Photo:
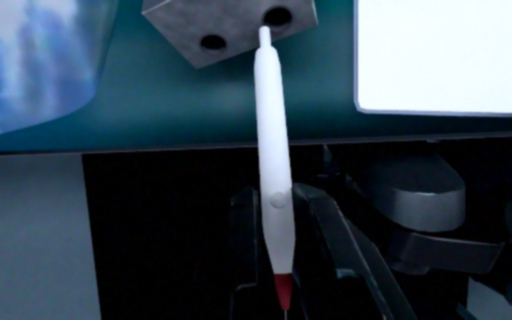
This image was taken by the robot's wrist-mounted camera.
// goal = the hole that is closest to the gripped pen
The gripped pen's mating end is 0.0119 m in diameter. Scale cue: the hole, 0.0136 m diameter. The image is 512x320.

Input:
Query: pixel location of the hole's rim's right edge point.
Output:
x=292, y=18

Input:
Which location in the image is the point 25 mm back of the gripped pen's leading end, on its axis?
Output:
x=267, y=73

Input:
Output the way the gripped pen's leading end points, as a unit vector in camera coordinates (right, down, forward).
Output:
[-0.04, -0.94, 0.35]

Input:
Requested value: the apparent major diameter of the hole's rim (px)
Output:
29

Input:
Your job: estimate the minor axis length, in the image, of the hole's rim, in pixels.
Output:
24

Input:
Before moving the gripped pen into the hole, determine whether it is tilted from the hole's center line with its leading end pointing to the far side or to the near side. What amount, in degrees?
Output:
1° to the near side

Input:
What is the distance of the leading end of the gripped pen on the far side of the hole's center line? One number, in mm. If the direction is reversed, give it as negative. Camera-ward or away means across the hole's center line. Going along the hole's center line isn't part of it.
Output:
+2

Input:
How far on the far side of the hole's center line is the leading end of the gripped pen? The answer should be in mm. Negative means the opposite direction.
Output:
+2

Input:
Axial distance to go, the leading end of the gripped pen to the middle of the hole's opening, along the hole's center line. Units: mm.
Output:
3 mm

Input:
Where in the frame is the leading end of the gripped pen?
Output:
x=264, y=30

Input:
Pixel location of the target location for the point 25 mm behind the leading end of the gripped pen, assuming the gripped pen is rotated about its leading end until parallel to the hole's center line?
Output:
x=267, y=72

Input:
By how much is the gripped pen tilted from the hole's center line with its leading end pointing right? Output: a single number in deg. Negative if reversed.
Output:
0

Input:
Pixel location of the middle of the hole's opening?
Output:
x=277, y=20

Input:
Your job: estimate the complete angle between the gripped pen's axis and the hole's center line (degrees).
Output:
1
